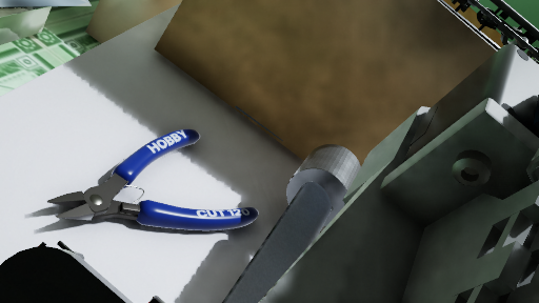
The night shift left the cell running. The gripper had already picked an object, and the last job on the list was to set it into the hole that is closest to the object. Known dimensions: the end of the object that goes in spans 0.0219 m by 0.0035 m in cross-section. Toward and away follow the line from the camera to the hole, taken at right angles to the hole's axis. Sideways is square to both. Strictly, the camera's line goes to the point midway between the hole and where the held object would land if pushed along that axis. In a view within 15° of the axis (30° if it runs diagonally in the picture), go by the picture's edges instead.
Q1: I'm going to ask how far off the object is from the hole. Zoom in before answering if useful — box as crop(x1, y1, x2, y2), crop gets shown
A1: crop(240, 140, 380, 280)
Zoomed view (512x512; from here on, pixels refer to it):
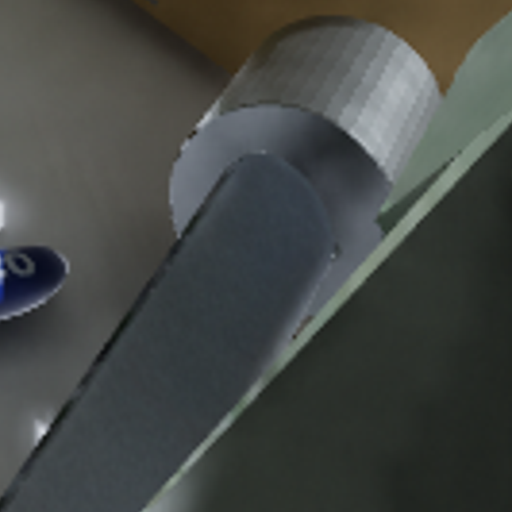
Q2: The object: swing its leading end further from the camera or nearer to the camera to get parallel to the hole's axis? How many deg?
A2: 7° further
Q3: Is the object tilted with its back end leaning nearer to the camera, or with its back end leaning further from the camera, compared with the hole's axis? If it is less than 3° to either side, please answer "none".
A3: further
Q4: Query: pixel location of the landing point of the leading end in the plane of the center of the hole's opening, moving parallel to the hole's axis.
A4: (304, 173)
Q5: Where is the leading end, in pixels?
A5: (299, 182)
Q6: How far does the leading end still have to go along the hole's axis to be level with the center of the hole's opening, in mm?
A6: 3.6 mm
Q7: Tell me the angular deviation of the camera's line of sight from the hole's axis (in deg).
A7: 31
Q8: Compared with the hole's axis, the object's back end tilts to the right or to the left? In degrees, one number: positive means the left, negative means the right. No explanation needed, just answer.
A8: 1
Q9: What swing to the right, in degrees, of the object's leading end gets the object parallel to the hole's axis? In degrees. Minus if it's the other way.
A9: -1
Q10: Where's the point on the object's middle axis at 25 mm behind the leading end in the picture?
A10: (246, 269)
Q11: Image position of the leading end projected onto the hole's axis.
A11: (275, 222)
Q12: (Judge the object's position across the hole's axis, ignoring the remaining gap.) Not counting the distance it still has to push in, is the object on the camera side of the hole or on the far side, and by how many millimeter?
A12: On the camera side, 8.6 mm.
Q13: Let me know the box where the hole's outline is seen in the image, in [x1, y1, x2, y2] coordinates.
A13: [218, 156, 344, 268]
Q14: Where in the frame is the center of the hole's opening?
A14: (281, 213)
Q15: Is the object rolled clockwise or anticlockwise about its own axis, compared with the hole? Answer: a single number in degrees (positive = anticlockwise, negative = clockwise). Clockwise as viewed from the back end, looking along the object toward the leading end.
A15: -10
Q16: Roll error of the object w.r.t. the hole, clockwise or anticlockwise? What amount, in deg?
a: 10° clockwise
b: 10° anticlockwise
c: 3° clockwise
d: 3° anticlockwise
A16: a
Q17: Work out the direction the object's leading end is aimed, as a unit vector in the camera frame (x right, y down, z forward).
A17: [0.40, -0.45, 0.80]
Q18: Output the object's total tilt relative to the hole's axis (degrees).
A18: 7
